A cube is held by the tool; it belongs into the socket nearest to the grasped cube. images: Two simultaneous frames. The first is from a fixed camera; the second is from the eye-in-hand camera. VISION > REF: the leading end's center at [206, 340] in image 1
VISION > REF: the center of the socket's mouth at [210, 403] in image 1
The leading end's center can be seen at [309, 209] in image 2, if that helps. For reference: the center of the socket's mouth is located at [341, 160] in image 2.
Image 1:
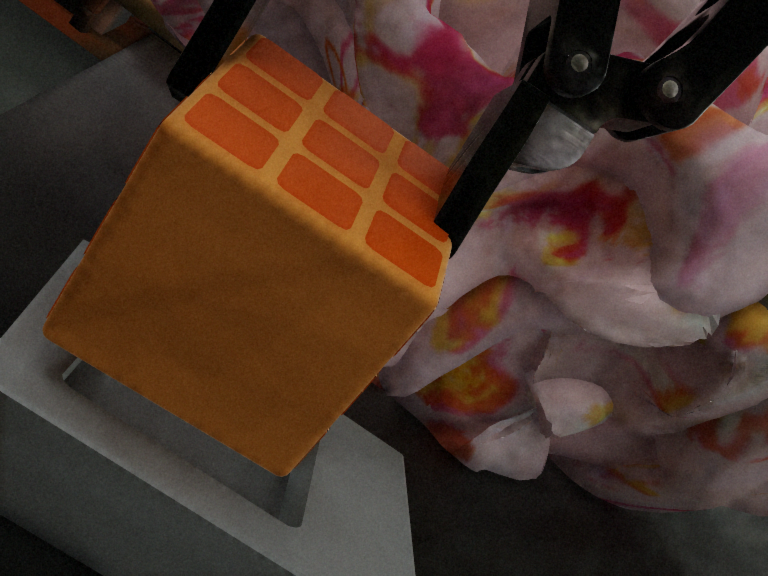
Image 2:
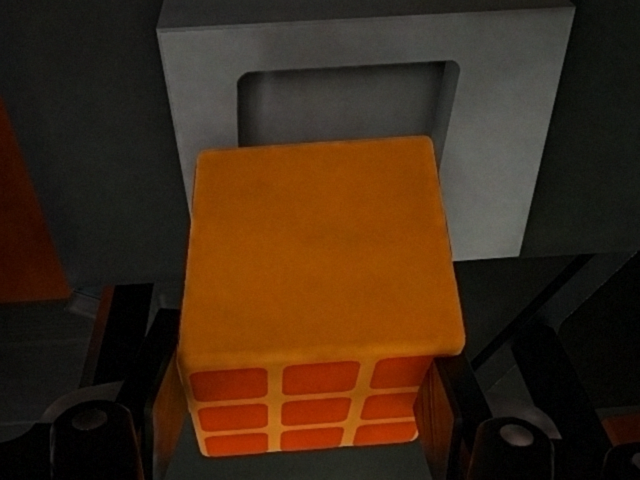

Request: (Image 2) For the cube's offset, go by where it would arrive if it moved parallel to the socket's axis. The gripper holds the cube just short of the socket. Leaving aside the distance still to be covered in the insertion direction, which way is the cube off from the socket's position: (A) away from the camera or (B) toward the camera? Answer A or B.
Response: A
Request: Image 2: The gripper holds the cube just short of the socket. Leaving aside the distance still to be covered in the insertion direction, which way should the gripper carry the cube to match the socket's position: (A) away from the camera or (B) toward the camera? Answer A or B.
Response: B
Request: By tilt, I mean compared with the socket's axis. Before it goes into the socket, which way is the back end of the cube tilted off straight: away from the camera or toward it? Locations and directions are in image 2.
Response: The back end is tilted 14.4° away from the camera.
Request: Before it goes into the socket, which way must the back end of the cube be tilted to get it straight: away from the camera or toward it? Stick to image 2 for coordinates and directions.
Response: The back end must be tilted 14.4° toward the camera.
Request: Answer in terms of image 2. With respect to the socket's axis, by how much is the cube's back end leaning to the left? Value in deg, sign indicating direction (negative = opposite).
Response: +3.2
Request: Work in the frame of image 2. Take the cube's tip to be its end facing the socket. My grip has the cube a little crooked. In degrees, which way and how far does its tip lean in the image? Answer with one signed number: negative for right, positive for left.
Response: -3.2°
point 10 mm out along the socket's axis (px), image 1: [235, 371]
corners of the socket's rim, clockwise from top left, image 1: [121, 285], [321, 419], [314, 542], [61, 381]
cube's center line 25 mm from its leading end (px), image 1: [266, 264]
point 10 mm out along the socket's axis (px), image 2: [345, 180]
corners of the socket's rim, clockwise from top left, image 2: [220, 73], [459, 59], [438, 230], [242, 245]
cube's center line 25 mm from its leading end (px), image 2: [315, 288]
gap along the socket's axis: 14.6 mm
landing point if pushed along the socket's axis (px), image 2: [305, 179]
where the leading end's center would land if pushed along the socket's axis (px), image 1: [168, 389]
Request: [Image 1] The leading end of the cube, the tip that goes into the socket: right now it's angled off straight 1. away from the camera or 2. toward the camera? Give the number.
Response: 1
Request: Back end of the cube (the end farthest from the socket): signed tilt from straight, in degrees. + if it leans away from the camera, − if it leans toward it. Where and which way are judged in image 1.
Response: -14.7°
